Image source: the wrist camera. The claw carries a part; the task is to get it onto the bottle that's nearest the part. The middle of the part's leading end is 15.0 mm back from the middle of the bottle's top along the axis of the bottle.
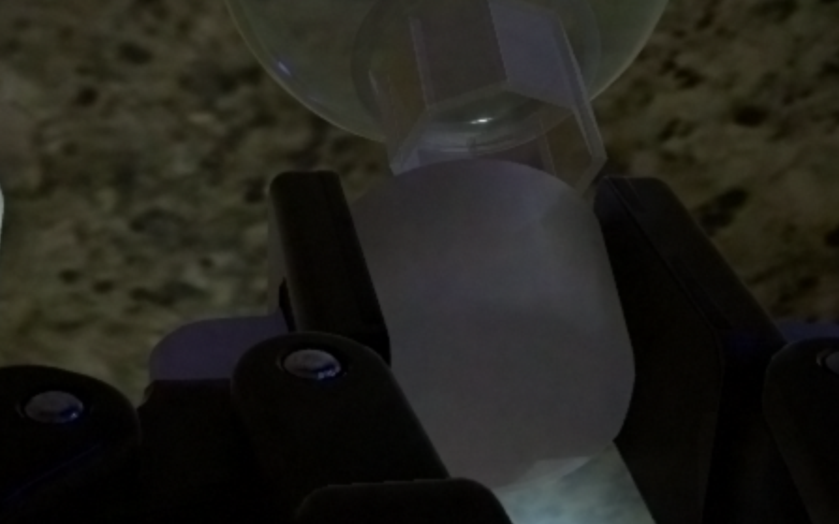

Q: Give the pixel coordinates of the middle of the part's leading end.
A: (460, 262)
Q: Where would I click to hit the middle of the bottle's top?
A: (498, 163)
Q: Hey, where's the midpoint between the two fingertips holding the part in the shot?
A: (458, 260)
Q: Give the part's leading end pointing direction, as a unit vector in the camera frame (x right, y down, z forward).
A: [0.04, -0.62, 0.78]
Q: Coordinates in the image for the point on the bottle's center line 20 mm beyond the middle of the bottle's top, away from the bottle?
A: (531, 299)
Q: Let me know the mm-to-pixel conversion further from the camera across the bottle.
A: 6.9
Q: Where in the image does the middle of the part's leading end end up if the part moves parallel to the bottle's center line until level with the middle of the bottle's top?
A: (440, 162)
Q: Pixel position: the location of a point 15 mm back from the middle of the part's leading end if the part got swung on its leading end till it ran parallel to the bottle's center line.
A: (483, 377)
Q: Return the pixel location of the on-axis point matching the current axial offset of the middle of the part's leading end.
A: (522, 263)
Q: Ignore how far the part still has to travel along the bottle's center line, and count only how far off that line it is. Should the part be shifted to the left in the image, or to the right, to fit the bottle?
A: It should be shifted to the right.
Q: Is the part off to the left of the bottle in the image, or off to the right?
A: It's off to the left.
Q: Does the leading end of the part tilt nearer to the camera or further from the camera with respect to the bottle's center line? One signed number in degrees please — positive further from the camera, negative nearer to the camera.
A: 0.7
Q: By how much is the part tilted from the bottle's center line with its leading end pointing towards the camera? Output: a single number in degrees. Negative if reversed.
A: -0.7
